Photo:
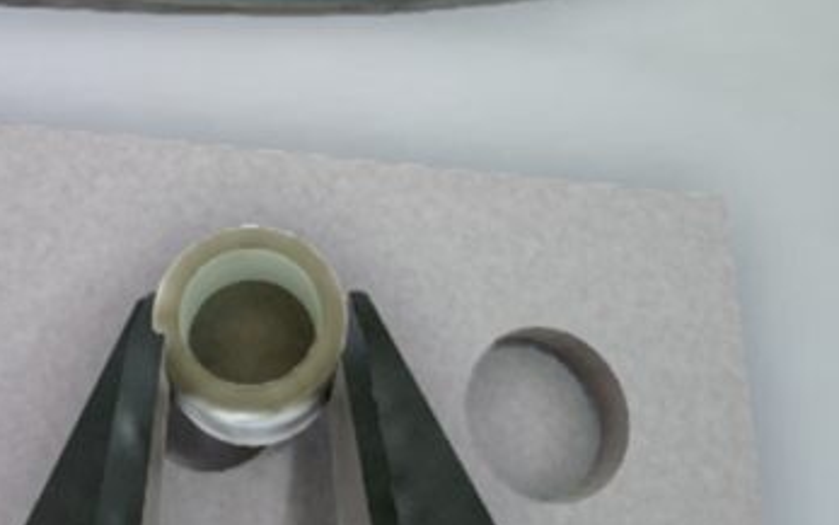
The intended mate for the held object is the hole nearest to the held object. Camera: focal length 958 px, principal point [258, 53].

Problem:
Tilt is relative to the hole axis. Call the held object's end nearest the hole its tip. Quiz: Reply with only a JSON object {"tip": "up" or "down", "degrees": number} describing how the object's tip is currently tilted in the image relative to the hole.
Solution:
{"tip": "down", "degrees": 11}
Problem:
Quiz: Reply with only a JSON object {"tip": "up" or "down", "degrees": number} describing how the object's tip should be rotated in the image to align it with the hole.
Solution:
{"tip": "up", "degrees": 11}
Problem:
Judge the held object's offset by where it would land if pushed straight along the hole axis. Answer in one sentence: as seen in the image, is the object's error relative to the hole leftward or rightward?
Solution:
Its error is rightward.
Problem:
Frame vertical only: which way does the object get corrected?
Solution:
Toward the bottom
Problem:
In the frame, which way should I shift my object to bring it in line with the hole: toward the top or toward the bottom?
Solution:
bottom
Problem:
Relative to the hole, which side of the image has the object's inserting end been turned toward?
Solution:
Right
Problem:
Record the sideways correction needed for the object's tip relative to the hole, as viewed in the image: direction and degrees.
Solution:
Left, 5°
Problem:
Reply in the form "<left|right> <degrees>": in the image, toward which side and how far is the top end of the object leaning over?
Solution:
left 5
